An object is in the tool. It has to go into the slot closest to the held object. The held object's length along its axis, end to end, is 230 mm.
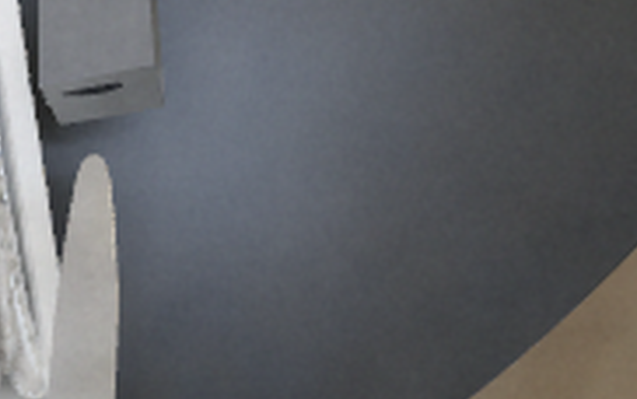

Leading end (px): (93, 155)
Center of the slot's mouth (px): (92, 90)
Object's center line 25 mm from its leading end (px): (90, 231)
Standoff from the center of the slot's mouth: 18.8 mm
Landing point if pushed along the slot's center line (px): (91, 102)
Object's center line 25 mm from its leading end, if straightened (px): (95, 232)
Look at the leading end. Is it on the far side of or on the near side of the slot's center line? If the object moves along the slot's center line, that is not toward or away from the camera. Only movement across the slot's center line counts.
Far side
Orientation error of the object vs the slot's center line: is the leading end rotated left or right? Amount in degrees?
3° right
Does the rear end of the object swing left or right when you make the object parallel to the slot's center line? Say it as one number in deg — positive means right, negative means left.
+3
